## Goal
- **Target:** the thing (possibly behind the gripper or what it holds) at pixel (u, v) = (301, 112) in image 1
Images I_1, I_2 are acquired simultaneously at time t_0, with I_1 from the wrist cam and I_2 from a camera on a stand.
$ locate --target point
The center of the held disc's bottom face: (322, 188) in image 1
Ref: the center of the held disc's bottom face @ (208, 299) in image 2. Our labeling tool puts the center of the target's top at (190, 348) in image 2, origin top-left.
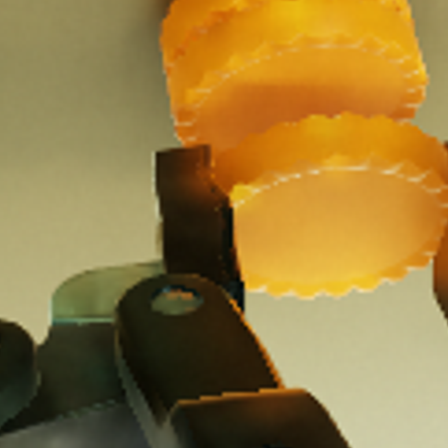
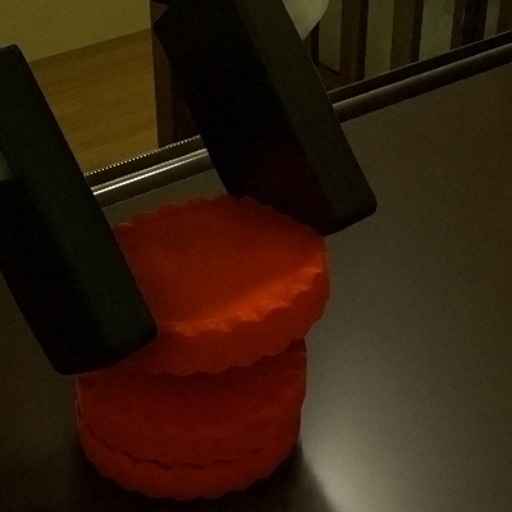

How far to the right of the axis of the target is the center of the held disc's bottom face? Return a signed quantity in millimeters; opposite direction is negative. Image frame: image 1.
0.4
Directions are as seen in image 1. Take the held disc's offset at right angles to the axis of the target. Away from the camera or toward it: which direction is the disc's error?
Away from the camera.
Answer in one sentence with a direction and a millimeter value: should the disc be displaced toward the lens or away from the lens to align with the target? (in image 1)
It should be displaced 3.2 mm toward the lens.
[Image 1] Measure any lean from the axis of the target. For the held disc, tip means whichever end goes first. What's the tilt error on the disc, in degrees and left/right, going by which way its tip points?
3° right
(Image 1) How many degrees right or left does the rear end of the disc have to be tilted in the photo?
3° right.
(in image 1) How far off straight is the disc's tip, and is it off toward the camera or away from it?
5°, away from the camera
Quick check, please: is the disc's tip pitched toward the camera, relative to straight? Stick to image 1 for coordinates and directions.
No
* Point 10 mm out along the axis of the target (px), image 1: (317, 180)
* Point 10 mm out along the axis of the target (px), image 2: (187, 289)
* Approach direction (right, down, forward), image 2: [0.03, 0.84, 0.54]
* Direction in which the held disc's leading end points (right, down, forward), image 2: [0.14, 0.84, 0.52]
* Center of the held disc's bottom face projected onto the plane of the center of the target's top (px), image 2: (210, 355)
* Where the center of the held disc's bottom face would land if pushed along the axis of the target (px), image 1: (307, 123)
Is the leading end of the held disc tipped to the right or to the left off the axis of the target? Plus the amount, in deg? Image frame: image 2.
Right, 6°
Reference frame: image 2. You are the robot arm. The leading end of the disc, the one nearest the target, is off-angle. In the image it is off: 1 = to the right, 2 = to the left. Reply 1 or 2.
1
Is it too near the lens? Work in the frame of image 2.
Yes
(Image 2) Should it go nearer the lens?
No
